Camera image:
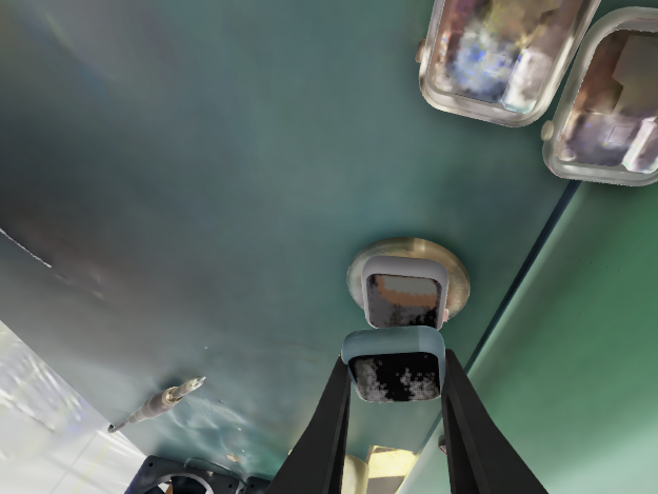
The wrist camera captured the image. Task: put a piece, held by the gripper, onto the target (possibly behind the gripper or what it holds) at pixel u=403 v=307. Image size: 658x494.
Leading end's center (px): [397, 357]
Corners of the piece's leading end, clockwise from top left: [338, 329], [442, 322], [444, 380], [361, 385]
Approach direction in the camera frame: [0.14, -0.64, 0.76]
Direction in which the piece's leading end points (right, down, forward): [0.00, -0.66, 0.75]
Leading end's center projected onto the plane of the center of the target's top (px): [403, 312]
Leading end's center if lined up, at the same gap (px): [396, 352]

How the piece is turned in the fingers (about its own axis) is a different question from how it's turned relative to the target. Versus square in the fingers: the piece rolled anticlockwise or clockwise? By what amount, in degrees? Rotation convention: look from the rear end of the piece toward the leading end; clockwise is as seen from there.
Anticlockwise, 10 deg

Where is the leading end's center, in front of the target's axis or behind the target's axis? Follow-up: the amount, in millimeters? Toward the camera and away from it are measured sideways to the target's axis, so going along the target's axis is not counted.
Behind, 4 mm

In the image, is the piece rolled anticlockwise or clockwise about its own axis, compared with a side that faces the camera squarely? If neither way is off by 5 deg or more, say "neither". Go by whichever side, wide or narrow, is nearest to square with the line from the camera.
Anticlockwise

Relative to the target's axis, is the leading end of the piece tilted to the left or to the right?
Left

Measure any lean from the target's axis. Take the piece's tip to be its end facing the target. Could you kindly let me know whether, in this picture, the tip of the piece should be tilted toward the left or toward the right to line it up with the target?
The tip should be tilted toward the right.

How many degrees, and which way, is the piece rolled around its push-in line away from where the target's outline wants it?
6° counterclockwise.

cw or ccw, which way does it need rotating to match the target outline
cw
